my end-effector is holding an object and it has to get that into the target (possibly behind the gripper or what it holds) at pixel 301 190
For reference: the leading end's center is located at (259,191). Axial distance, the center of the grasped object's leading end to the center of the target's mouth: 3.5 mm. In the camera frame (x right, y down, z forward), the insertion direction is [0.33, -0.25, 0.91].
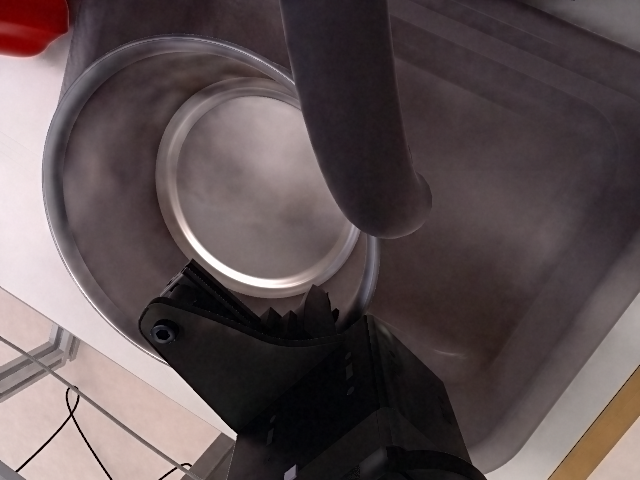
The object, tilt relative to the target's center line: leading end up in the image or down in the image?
up
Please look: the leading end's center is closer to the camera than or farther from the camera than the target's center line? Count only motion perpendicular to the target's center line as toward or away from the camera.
farther
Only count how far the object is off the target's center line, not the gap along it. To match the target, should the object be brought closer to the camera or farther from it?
Closer
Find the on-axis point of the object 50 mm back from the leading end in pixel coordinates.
(196,227)
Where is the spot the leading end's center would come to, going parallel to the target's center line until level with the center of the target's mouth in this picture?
(263,190)
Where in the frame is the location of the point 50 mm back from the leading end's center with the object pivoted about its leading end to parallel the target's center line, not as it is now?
(190,217)
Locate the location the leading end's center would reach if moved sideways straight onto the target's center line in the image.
(298,191)
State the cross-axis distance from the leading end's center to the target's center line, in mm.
16.9 mm
